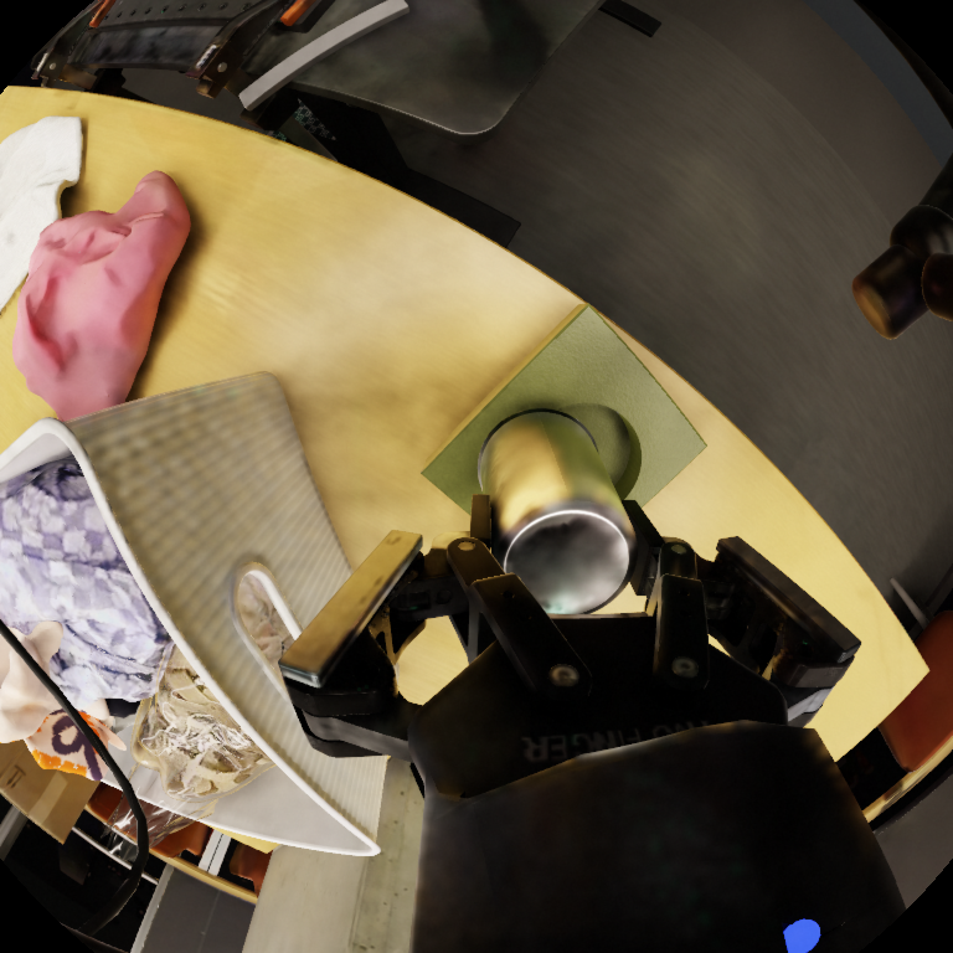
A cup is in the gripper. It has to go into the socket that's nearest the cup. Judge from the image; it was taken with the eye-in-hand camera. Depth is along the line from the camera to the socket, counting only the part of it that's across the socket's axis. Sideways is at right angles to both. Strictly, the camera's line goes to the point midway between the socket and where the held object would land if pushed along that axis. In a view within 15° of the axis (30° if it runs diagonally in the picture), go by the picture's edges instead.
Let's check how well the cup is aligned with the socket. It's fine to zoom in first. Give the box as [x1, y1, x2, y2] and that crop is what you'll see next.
[320, 250, 740, 670]
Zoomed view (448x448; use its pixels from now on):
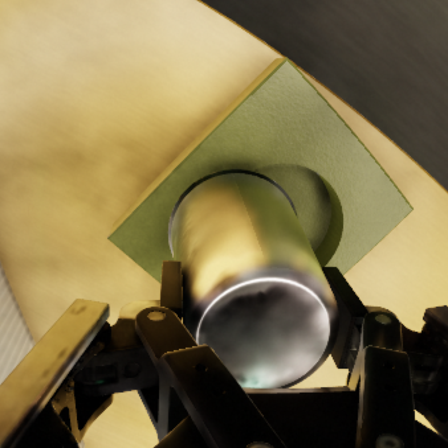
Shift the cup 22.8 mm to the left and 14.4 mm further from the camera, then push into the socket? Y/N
No. That move goes the wrong way. Move the cup 22.8 mm to the right and 14.4 mm further from the camera. Then push it straight in.
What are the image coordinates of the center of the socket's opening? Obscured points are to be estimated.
(281, 228)
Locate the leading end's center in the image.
(234, 232)
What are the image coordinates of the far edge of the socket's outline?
(304, 281)
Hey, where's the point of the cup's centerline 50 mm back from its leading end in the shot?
(248, 279)
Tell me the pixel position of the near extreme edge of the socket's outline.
(254, 170)
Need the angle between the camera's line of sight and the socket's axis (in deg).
23 deg
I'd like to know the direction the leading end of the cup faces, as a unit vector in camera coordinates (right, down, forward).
[0.03, -0.38, 0.92]
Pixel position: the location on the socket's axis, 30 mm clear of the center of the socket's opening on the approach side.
(294, 250)
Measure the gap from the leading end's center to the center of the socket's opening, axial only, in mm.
12.8 mm
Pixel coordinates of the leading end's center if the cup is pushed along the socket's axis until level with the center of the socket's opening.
(231, 224)
